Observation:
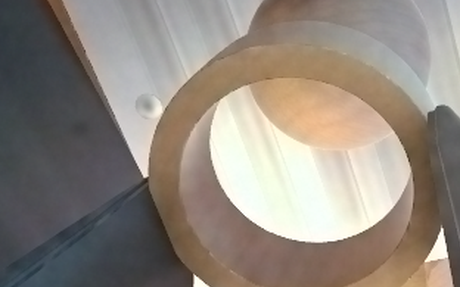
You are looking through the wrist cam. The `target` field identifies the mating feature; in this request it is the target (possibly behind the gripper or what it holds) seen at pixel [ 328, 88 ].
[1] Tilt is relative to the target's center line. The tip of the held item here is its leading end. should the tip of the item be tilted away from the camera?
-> no
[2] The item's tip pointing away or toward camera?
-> away
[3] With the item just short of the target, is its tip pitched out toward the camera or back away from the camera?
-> Back away from the camera
